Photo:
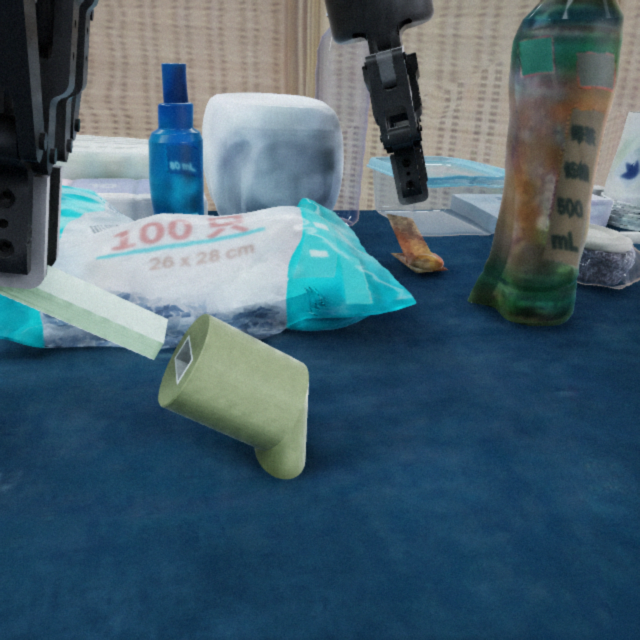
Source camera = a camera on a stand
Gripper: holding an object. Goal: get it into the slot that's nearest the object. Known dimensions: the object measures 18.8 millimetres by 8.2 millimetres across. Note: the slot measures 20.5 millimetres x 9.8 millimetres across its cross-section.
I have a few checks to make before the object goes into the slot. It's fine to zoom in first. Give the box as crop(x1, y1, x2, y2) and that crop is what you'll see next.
crop(30, 190, 260, 420)
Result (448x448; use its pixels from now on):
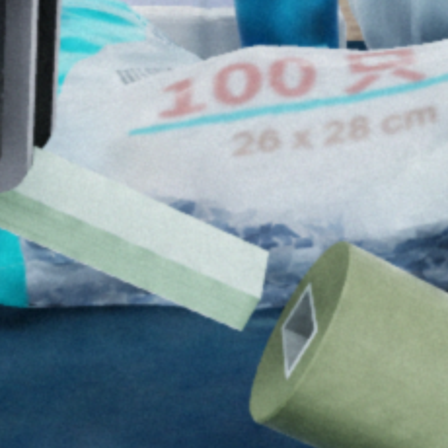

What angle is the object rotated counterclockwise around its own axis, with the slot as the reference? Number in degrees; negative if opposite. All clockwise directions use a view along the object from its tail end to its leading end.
-9

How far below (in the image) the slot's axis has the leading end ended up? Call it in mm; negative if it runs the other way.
-3.1

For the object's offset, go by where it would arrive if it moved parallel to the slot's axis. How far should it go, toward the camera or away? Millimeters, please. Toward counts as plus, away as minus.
+3.8 mm

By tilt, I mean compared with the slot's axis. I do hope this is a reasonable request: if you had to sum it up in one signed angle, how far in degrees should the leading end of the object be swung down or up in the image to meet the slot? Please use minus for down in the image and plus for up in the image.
-2°

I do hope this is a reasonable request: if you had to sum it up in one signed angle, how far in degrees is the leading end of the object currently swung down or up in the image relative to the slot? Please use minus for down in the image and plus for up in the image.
+2°

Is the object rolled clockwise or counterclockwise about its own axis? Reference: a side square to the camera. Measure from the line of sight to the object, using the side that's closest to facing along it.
clockwise

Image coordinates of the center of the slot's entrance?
(298, 328)

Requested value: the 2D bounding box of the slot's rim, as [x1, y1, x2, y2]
[284, 288, 314, 372]

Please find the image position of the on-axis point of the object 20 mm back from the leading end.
(158, 247)

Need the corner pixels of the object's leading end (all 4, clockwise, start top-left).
(268, 251), (260, 298), (241, 331), (250, 283)

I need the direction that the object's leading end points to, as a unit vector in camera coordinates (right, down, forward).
[0.84, 0.42, 0.35]

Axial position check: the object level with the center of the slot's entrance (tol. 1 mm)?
no

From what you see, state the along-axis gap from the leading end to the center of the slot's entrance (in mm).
10.3

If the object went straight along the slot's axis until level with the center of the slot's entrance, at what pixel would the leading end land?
(301, 312)

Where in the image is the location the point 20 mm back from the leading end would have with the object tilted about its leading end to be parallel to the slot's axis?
(160, 244)
